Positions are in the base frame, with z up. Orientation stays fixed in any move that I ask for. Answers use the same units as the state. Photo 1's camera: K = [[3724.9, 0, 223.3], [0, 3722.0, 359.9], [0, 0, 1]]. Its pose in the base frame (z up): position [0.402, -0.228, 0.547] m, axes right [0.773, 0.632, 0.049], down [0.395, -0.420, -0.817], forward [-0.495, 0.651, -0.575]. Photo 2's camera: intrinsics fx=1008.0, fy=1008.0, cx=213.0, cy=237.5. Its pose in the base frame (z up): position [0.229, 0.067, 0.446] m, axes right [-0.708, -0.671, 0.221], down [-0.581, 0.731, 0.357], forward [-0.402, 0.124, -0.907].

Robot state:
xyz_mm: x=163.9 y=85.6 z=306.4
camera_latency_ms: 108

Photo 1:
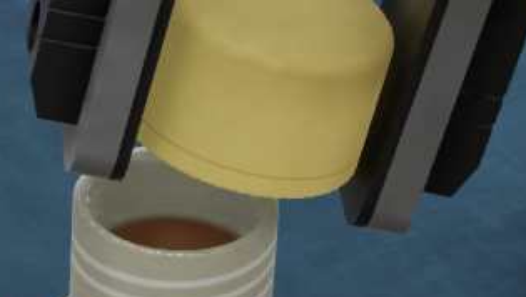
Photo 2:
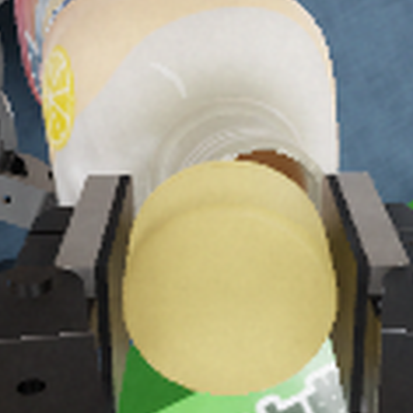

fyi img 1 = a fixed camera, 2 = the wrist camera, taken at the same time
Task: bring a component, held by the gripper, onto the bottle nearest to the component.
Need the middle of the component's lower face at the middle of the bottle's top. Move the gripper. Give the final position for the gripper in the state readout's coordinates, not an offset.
x=159.9 y=79.0 z=297.9
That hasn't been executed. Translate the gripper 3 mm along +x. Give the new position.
x=166.9 y=85.6 z=306.4
